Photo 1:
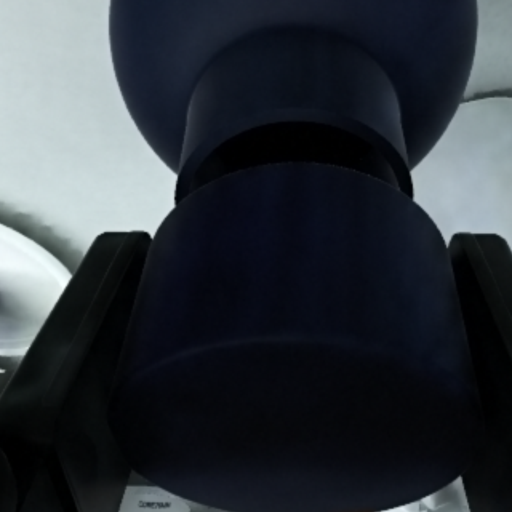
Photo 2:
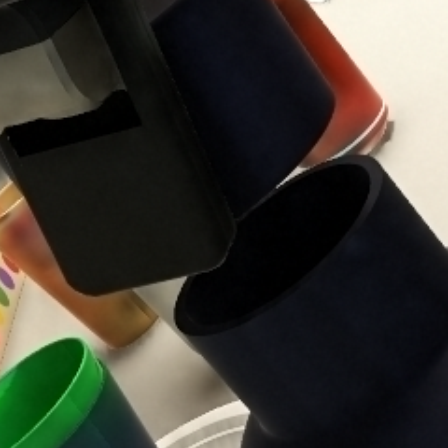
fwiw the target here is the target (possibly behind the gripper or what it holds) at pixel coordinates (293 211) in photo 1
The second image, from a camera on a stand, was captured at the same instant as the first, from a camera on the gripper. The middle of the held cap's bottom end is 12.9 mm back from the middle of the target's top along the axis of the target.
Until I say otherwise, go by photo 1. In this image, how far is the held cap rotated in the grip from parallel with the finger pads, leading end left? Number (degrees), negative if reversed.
0
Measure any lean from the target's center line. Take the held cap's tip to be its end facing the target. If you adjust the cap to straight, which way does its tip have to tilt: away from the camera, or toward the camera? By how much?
Toward the camera, 4 degrees
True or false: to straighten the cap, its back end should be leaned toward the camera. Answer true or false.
false
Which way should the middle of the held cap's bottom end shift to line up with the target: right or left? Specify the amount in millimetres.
left, 0.4 mm
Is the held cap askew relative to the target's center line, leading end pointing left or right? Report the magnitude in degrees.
right, 1 degree
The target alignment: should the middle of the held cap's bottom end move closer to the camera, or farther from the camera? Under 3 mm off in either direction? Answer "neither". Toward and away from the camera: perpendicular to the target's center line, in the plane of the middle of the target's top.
neither
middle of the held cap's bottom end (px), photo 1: (296, 283)
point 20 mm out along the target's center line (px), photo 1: (294, 316)
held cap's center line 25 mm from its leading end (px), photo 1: (292, 441)
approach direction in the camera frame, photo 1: [0.02, -0.79, 0.61]
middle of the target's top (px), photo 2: (274, 241)
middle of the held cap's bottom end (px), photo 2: (208, 180)
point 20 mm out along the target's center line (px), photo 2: (186, 135)
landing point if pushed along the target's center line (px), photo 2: (264, 248)
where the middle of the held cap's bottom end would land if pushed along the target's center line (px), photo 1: (296, 219)
